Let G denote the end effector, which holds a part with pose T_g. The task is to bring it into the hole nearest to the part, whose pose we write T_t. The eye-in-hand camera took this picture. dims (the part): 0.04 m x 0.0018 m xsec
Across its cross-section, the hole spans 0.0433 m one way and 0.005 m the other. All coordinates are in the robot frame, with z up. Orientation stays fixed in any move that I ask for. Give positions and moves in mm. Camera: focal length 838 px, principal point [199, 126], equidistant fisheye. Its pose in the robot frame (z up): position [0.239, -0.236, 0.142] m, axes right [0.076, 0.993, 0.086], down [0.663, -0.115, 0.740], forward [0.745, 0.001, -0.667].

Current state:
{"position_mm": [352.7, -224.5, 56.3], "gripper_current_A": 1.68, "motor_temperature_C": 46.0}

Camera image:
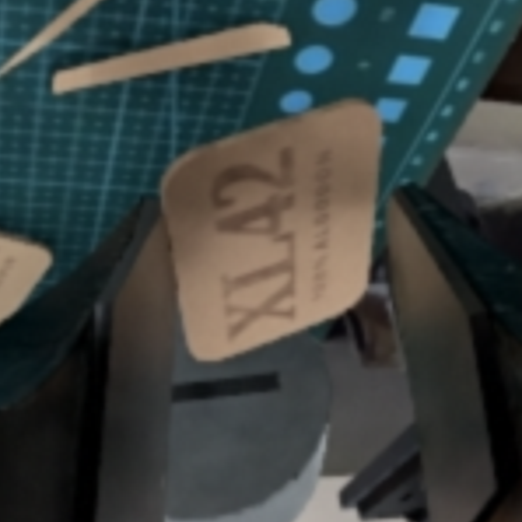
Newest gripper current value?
1.68 A
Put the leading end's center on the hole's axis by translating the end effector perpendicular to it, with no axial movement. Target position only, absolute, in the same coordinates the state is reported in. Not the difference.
[352.7, -245.1, 51.9]
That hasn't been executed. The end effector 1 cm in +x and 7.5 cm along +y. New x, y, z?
[362.7, -149.5, 56.3]
